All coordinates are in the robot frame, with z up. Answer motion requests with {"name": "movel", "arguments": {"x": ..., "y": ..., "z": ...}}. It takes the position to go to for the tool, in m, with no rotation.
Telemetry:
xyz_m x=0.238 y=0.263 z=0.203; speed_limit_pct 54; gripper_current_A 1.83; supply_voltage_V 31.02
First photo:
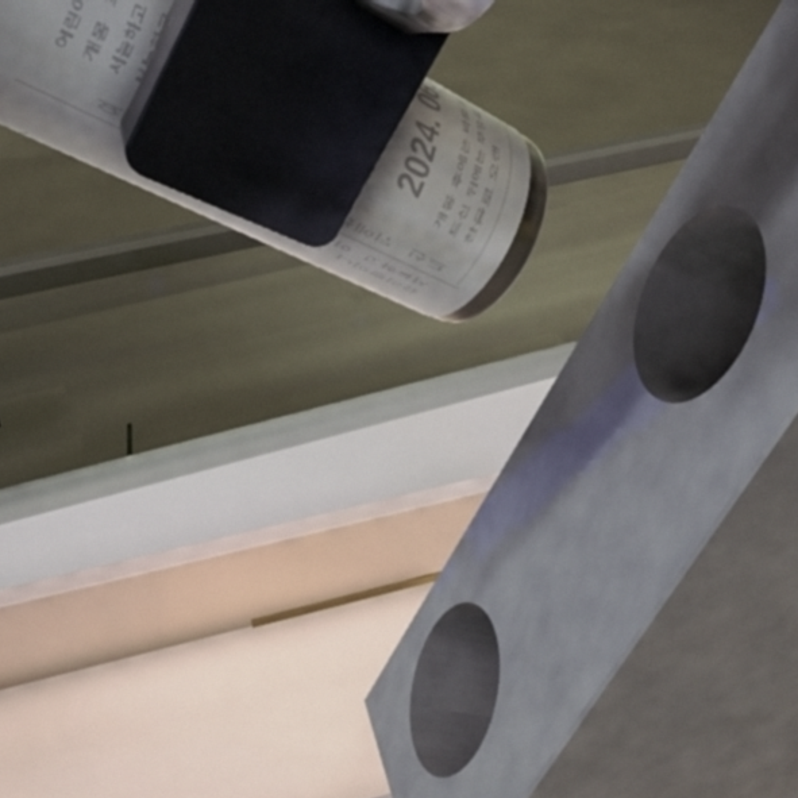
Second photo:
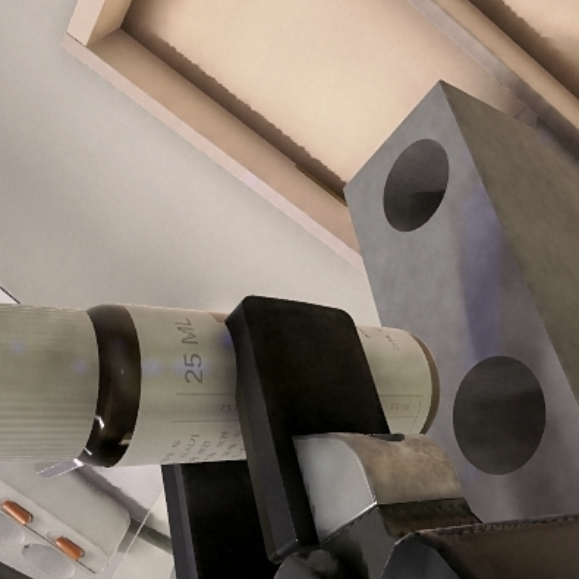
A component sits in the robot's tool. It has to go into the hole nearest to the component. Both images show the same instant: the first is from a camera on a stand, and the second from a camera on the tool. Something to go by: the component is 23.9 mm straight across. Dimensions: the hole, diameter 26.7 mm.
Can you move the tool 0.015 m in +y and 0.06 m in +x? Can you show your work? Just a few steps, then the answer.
Now at x=0.238 y=0.263 z=0.203
Move by x=0.060 y=0.015 z=0.000
x: 0.238 + 0.060 = 0.298
y: 0.263 + 0.015 = 0.278
z: 0.203 + 0.000 = 0.203
Answer: {"name": "movel", "arguments": {"x": 0.298, "y": 0.278, "z": 0.203}}
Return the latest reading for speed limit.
54%
